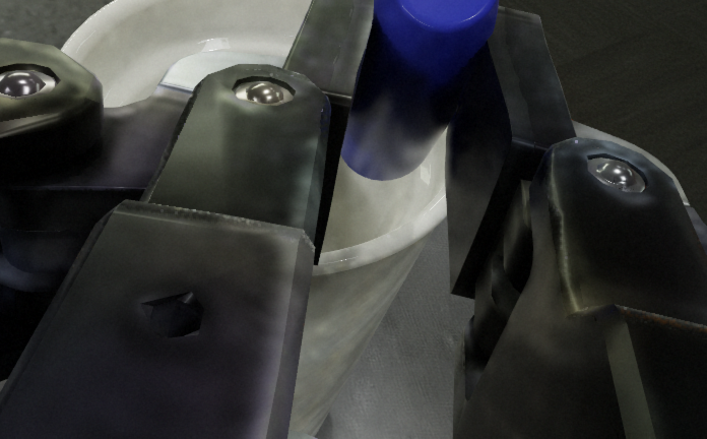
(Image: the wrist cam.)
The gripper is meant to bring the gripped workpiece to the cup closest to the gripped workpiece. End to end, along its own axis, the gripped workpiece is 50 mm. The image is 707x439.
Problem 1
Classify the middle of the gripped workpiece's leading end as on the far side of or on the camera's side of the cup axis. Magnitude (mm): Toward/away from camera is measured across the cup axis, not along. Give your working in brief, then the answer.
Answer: Leading end at (384, 134), cup at (270, 89)
Gap along the axis ≈ 10.2 mm
Pushed straight in, it lands at (374, 172)
Its miss has a component of 62.5 px towards the camera
Scale that way ≈ 3.47 px/mm
Offset = 62.5 / 3.47 = 18.0 mm
Answer: camera's side, 18.0 mm

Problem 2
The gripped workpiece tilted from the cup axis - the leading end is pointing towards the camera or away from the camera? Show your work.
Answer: If it were straight, the gripped workpiece would be seen about 47° from end-on
It's seen about 21° from end-on
Its rear end leans 47 - 21 = 26° towards the camera, so its leading end points away from the camera
Answer: away

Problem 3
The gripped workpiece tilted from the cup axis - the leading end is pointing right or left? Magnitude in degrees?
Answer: 0 degrees

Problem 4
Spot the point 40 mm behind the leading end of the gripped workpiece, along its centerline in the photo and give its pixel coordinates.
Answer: (431, 27)

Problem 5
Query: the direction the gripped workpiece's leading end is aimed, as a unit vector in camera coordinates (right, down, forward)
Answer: [-0.05, 0.22, 0.97]

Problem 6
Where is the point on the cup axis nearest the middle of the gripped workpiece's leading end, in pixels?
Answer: (274, 50)
